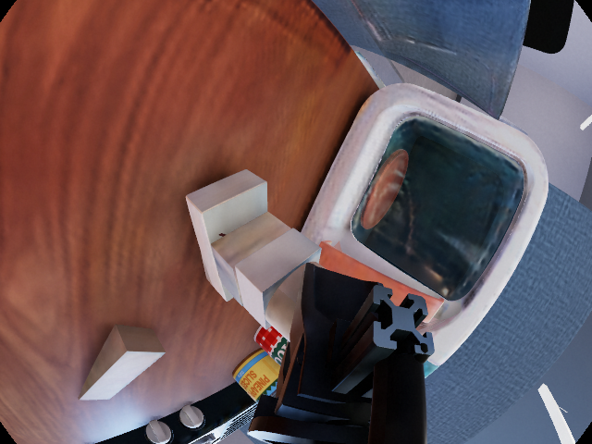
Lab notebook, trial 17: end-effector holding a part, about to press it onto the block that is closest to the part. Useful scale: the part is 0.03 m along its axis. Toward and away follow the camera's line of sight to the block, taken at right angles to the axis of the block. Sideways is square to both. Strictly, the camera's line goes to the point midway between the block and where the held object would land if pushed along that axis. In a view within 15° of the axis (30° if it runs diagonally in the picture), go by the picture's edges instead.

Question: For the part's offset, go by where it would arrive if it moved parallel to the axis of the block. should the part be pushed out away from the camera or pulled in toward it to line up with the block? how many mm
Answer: pushed out away from the camera, 2.5 mm
